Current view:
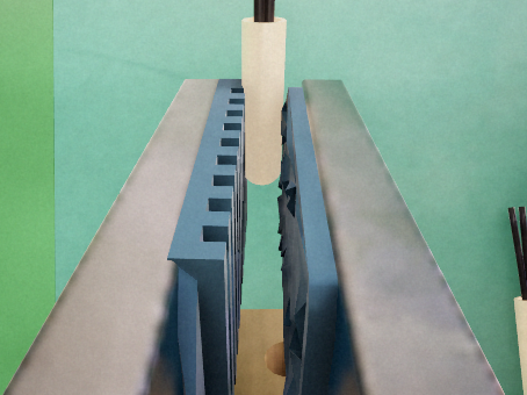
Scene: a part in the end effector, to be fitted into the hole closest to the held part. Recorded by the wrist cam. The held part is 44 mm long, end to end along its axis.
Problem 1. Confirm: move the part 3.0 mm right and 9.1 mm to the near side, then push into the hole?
No. Tilt the part's rear end 3° left and 4° to the far side, pivoting on its leading end. Then make that move, and guide it straight in.
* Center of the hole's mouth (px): [287, 358]
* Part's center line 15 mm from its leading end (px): [262, 81]
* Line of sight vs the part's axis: 63°
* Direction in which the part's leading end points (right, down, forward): [0.01, 0.90, 0.44]
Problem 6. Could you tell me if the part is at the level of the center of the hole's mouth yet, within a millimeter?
No
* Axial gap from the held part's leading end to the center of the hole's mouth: 26.3 mm
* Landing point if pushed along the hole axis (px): [267, 319]
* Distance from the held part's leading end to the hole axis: 9.6 mm
